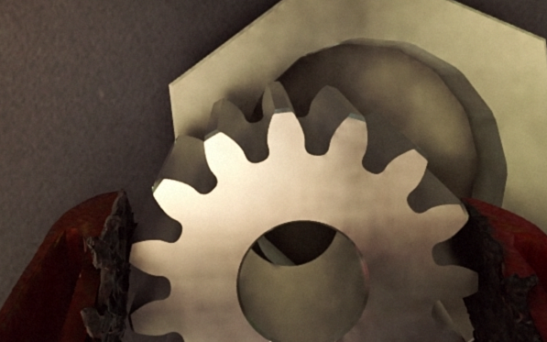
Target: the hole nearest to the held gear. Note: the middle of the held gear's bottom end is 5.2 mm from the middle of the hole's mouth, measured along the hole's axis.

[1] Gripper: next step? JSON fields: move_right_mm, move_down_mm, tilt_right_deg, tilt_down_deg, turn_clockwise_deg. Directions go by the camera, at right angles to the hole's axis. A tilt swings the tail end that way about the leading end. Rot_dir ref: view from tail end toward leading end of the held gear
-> {"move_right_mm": 13.7, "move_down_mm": -6.3, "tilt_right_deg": 0, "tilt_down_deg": -8, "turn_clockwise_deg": 0}
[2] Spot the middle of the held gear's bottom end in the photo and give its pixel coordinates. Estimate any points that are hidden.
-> [289, 217]
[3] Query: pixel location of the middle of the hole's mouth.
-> [372, 171]
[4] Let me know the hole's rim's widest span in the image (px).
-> 271 px
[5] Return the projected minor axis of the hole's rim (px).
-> 265 px
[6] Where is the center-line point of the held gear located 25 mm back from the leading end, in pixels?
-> [302, 284]
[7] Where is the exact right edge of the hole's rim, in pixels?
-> [507, 171]
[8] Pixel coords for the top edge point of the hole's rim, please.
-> [371, 37]
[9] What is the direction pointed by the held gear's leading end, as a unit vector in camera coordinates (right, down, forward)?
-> [-0.01, -0.08, 1.00]
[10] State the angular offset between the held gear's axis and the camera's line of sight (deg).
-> 18°
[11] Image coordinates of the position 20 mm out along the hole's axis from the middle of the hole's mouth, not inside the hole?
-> [397, 189]
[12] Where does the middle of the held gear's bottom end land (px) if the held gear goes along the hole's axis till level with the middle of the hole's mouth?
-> [287, 211]
